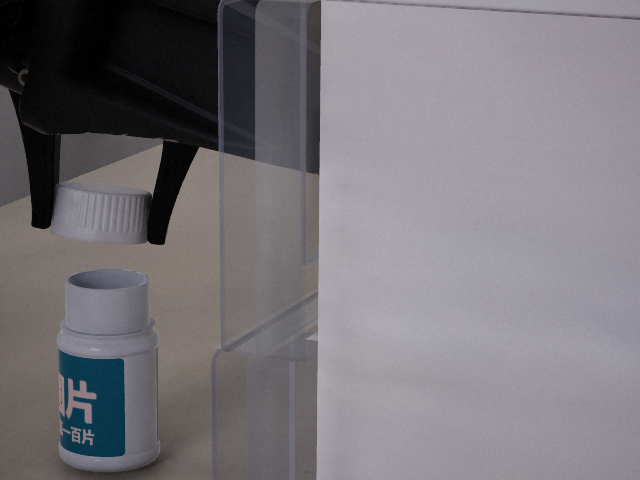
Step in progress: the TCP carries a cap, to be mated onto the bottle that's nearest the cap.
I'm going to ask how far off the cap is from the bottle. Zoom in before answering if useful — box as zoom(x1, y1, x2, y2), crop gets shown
zoom(30, 140, 200, 310)
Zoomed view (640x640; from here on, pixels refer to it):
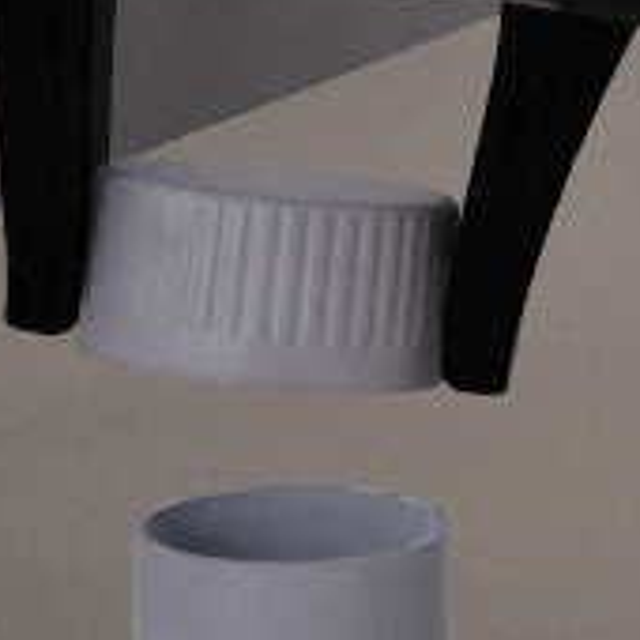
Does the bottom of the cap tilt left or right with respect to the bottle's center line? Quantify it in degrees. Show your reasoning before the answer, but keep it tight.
Bottom at [260, 365]
10 mm back along its center line: [270, 263]
If it were straight, that would be at [258, 264]
The difference has a component of 11.4 px right
At about 10.36 px/mm, that's 11.4 / 10.36 = 1.1 mm
Its back end leans asin(1.1 / 10) = 6° that way, so its bottom points left
=> 6° left
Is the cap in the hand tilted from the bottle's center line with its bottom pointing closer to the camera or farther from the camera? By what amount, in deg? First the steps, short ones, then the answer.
Bottom at [260, 365]
10 mm back along its center line: [270, 263]
If it were straight, that would be at [258, 264]
The difference has a component of 2.5 px farther from the camera
At about 2.28 px/mm, that's 2.5 / 2.28 = 1.1 mm
Its back end leans asin(1.1 / 10) = 6° that way, so its bottom points closer to the camera
=> 6° closer
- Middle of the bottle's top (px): [290, 524]
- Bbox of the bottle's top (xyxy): [132, 485, 448, 565]
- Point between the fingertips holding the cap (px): [264, 332]
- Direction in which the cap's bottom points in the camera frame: [-0.11, 0.99, 0.11]
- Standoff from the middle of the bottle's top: 15.3 mm
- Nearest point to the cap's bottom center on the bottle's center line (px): [288, 371]
